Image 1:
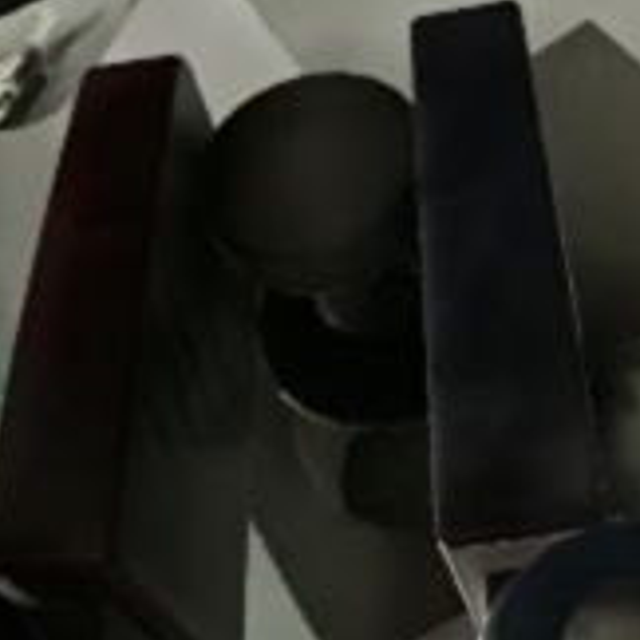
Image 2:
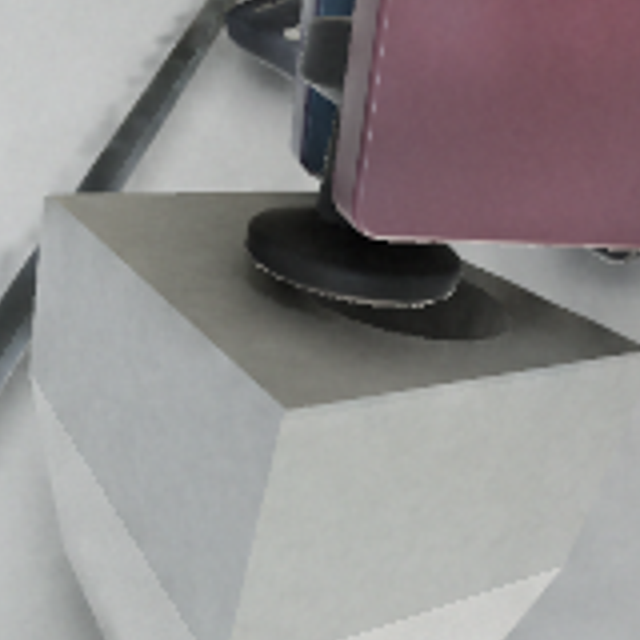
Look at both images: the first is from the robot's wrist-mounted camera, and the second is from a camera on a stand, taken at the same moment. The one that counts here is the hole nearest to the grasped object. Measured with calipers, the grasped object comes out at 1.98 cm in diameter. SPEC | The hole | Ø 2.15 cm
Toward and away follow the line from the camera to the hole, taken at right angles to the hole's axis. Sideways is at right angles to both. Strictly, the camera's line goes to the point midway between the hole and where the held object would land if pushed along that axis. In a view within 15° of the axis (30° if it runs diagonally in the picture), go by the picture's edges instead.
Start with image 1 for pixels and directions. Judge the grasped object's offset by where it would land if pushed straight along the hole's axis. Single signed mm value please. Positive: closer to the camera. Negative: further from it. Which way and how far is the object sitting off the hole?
-6.6
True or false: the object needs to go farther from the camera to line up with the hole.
False
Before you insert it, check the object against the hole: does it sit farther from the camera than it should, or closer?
Farther
